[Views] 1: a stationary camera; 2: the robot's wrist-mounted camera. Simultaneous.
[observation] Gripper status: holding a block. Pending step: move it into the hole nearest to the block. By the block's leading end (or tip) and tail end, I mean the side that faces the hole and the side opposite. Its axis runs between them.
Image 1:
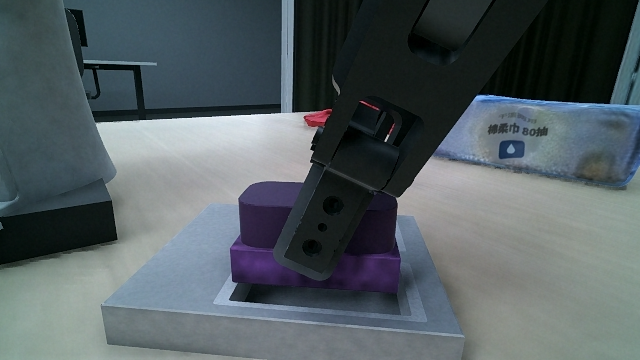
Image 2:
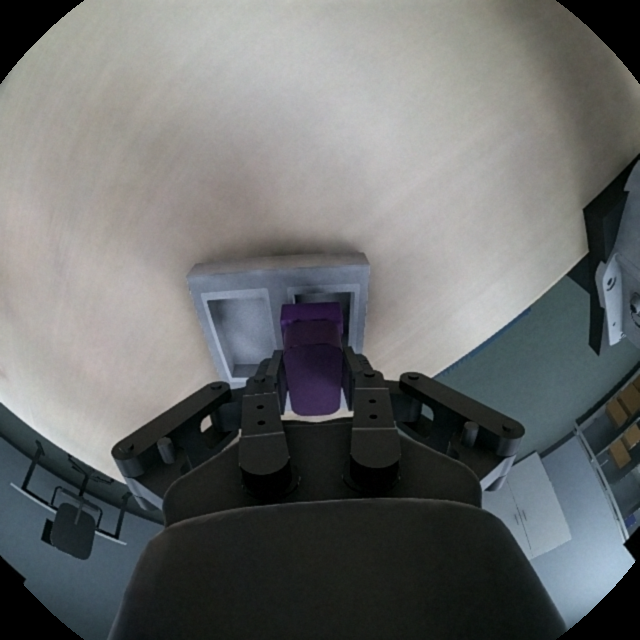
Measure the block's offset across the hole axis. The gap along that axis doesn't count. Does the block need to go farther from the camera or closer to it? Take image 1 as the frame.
Closer to the camera, by 7.7 mm.
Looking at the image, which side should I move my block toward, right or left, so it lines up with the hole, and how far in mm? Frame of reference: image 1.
Right, 2.2 mm
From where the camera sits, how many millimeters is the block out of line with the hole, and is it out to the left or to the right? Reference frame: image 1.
2.2 mm, to the left
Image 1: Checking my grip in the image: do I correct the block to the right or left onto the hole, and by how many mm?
Right, 2.2 mm
